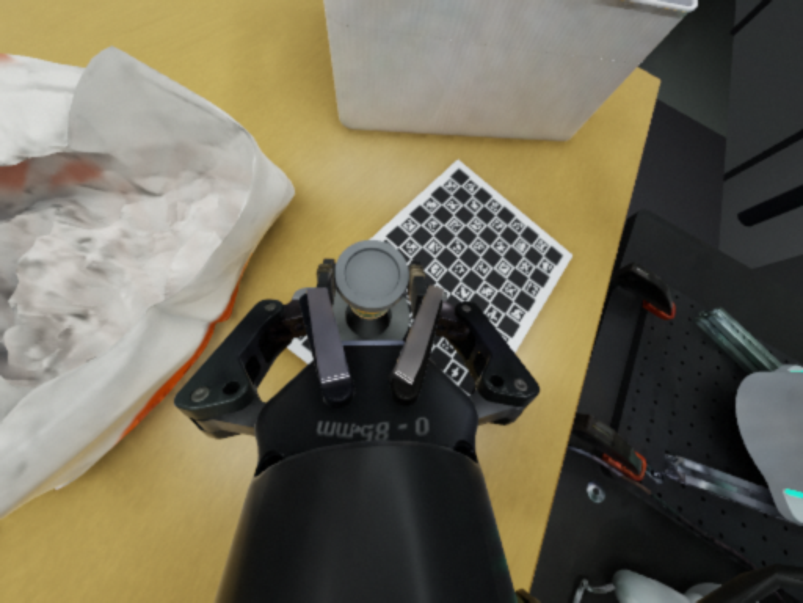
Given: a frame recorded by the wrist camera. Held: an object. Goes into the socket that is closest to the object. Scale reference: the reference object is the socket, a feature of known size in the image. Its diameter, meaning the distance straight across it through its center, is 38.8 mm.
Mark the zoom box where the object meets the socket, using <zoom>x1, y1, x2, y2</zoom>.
<zoom>300, 250, 460, 410</zoom>
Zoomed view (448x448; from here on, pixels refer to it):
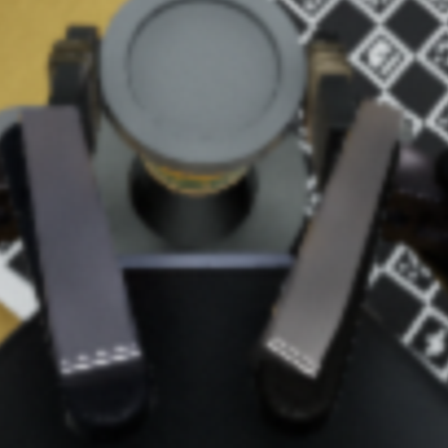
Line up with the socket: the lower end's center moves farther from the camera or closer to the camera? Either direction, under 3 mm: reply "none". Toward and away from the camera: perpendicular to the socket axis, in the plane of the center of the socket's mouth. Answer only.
closer
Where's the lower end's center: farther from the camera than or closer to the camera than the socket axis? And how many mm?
farther, 13.1 mm
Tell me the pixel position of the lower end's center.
[197, 138]
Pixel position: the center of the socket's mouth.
[193, 181]
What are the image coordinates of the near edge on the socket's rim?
[183, 245]
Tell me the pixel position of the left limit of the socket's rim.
[129, 171]
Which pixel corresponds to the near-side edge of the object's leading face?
[188, 194]
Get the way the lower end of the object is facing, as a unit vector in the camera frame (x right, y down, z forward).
[-0.14, 0.30, 0.94]
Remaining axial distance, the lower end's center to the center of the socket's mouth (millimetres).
Unclear from nearly end-on: about 0 to 8 mm. A side view would help.
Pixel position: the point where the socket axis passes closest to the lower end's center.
[194, 180]
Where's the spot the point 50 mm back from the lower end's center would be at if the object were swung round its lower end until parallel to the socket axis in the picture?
[208, 74]
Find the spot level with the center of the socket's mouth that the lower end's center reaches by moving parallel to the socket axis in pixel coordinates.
[197, 140]
